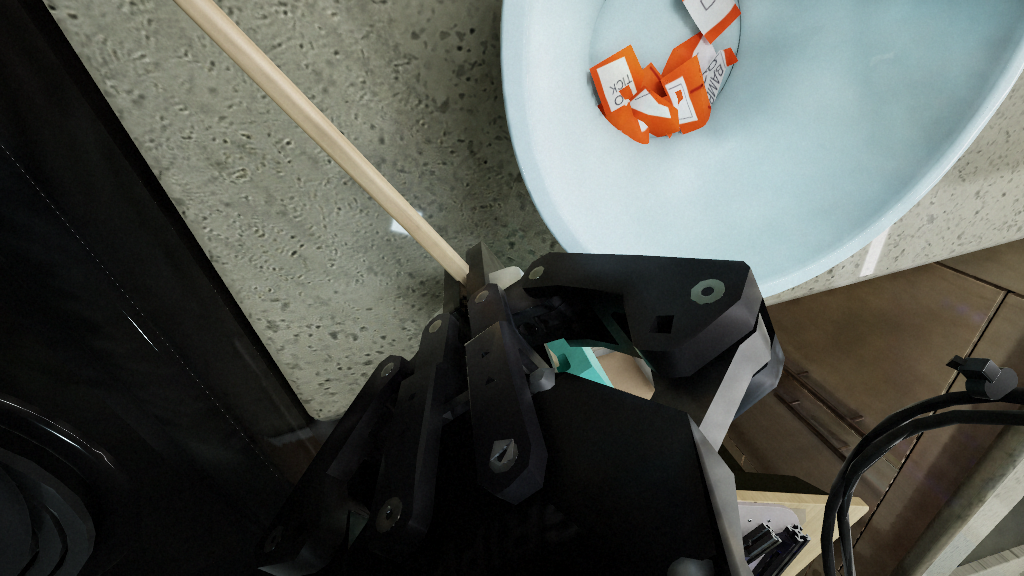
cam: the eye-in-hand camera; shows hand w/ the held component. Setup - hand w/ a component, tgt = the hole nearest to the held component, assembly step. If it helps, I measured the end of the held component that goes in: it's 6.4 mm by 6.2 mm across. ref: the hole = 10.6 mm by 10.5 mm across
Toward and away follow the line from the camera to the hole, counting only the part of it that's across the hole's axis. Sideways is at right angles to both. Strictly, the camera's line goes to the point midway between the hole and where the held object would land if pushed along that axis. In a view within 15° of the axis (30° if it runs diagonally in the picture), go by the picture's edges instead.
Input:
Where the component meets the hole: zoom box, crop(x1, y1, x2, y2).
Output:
crop(510, 320, 610, 420)
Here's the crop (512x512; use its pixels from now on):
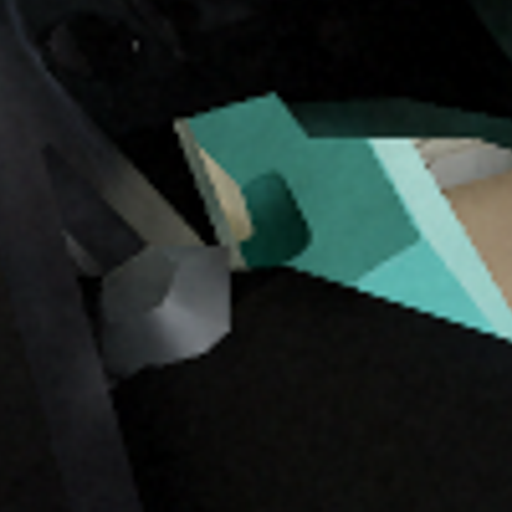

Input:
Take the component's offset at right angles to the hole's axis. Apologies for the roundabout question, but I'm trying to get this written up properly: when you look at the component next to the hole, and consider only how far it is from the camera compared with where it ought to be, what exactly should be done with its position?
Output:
Move it closer to the camera

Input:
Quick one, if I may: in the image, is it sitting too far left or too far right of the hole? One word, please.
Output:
left

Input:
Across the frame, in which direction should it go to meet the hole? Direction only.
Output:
right

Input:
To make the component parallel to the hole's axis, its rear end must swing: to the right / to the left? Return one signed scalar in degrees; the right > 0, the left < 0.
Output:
3

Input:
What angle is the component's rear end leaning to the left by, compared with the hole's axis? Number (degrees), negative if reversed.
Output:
3

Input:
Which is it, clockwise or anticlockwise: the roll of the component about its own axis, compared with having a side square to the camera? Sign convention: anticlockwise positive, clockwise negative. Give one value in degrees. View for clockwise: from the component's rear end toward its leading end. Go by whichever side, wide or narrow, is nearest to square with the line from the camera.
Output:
-21

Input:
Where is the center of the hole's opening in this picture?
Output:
(246, 235)

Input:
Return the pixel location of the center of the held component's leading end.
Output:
(219, 227)

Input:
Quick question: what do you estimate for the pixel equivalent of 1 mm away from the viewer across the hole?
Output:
8.2

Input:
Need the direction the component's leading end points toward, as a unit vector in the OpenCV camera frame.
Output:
[0.57, 0.63, 0.53]

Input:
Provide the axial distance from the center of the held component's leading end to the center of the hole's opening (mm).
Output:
0.8

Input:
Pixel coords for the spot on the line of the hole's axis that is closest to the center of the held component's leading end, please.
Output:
(241, 229)

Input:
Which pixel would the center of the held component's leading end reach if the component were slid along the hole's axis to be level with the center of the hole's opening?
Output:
(223, 232)
